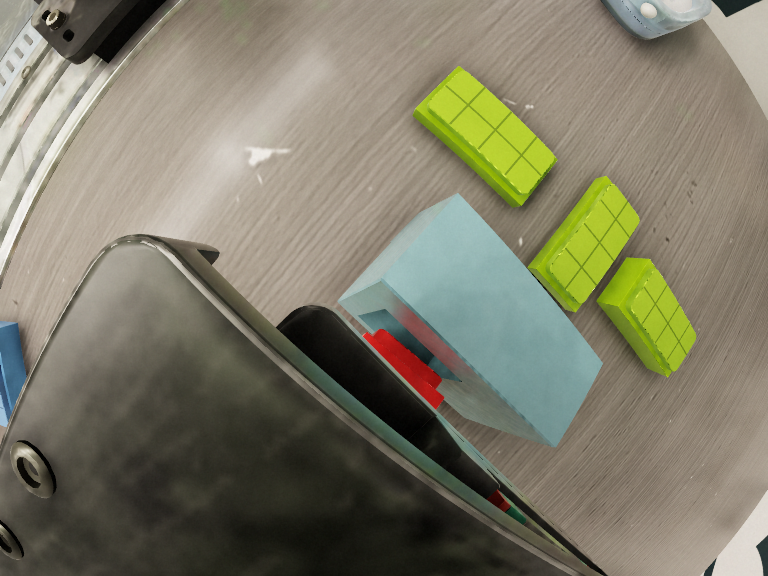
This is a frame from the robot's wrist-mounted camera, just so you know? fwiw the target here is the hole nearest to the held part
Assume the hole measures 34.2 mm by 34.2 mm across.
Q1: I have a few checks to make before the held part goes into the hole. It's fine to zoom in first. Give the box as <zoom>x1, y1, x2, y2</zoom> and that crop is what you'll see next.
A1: <zoom>320, 270, 520, 470</zoom>
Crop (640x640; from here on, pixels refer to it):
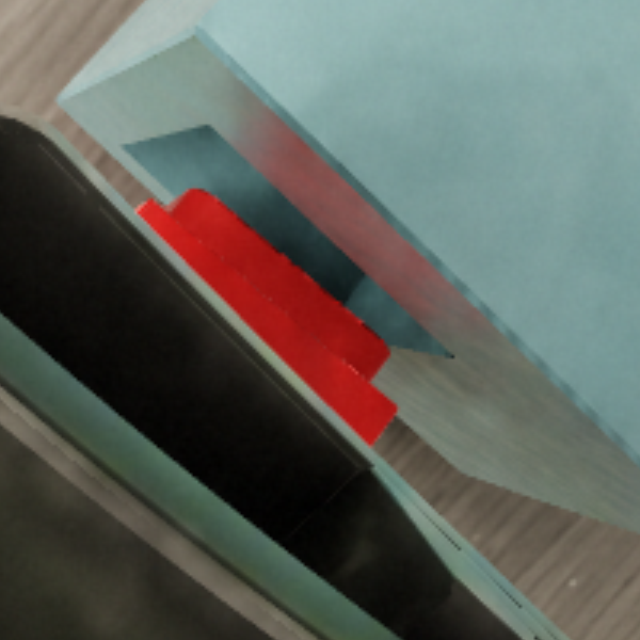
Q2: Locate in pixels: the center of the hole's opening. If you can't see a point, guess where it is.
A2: (273, 244)
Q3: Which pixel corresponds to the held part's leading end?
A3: (267, 278)
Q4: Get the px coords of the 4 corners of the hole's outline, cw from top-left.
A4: (119, 145), (208, 124), (457, 359), (320, 331)
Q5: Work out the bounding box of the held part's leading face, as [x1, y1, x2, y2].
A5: [153, 179, 402, 357]
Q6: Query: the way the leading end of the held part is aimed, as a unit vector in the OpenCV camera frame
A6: [0.62, -0.71, 0.33]
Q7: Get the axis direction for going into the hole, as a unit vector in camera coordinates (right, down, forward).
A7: [0.63, -0.71, 0.30]
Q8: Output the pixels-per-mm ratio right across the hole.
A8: 9.3
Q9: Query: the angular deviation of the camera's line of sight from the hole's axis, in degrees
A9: 77 degrees
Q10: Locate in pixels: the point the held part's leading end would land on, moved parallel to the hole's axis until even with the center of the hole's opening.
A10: (283, 258)
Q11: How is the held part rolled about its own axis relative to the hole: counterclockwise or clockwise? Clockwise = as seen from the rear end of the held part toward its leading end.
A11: Counterclockwise
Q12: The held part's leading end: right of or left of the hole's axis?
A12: Right
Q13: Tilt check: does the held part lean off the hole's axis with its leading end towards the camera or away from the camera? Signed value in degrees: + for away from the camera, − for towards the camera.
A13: 2
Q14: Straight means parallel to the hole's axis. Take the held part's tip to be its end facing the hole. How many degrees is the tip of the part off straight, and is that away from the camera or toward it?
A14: 2°, away from the camera
